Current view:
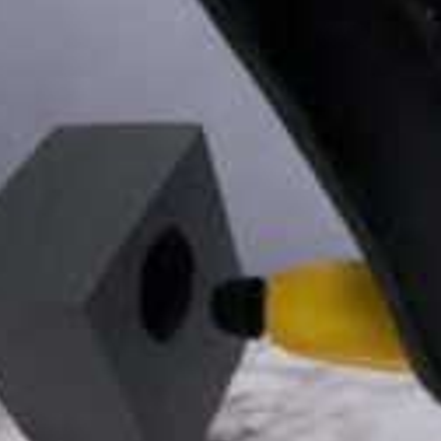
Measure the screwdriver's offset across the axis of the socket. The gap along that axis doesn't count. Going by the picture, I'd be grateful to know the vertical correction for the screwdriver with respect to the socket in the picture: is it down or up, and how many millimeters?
Up, 3.0 mm
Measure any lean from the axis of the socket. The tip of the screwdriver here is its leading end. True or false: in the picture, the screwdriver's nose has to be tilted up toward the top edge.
True
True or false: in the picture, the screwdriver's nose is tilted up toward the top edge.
False
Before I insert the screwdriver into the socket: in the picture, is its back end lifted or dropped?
Lifted
